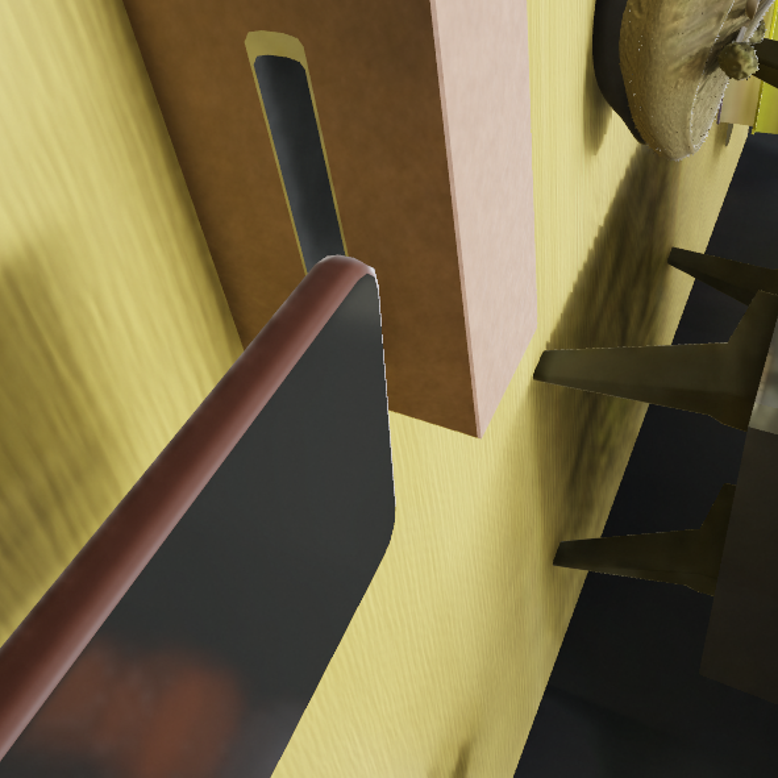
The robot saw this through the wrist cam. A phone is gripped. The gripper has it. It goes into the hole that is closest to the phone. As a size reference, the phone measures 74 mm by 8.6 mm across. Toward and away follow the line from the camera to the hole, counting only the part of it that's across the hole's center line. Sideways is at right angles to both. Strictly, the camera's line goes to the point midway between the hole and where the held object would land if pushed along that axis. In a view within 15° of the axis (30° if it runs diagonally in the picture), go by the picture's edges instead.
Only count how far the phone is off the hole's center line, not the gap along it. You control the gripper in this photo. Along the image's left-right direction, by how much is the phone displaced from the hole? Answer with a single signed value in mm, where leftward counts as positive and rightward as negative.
-30.7 mm
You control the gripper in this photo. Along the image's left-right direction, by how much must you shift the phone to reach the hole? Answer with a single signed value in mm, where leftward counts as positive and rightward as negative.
+30.7 mm
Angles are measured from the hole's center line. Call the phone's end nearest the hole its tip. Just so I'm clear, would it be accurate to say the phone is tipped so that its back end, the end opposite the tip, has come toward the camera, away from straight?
Yes
